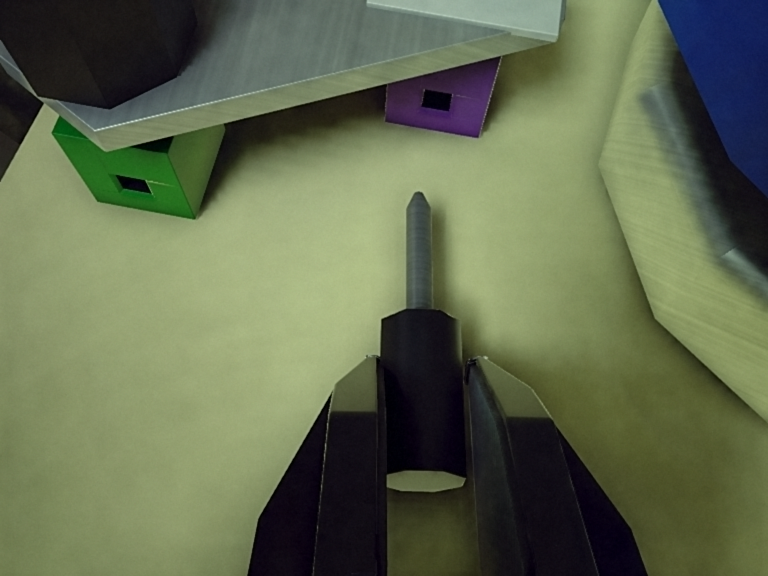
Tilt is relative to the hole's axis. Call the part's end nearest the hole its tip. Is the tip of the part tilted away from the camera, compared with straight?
Yes
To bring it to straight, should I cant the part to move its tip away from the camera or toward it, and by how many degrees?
Tip toward the camera, 6°
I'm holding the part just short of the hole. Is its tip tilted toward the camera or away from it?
Away from the camera.
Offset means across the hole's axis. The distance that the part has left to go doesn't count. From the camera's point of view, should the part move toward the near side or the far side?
Toward the far side.
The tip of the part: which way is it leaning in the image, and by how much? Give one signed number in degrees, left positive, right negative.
10°
